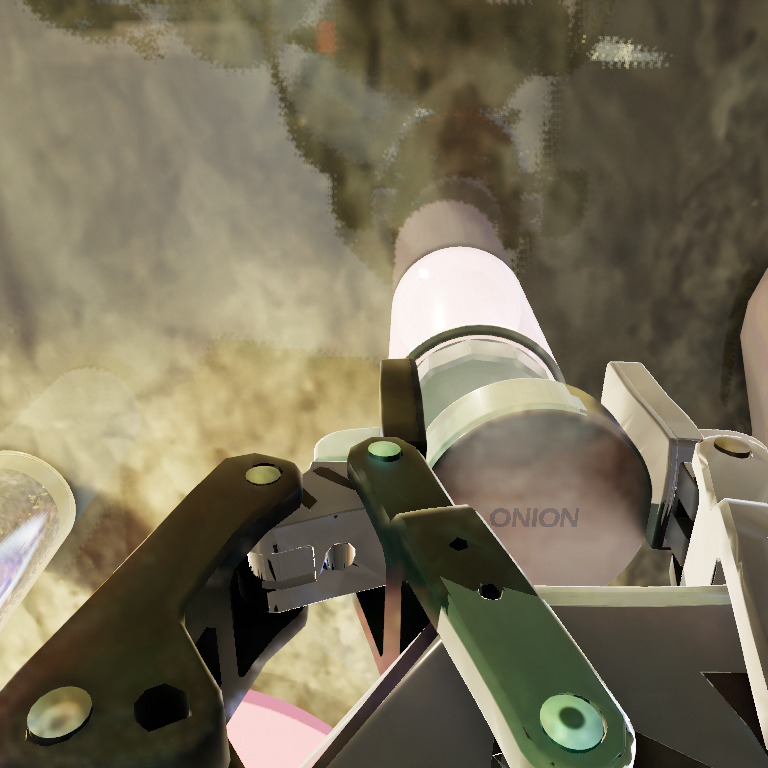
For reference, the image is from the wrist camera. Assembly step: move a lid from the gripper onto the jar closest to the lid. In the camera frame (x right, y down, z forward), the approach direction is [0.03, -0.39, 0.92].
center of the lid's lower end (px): [519, 481]
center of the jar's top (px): [480, 431]
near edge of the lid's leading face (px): [498, 381]
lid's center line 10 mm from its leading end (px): [530, 508]
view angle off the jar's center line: 27°
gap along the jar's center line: 25.7 mm
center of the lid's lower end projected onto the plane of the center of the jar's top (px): [504, 423]
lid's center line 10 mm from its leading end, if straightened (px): [526, 509]
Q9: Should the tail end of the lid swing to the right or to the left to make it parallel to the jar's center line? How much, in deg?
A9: 4° left
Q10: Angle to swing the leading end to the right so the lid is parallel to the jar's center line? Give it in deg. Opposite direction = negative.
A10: 4
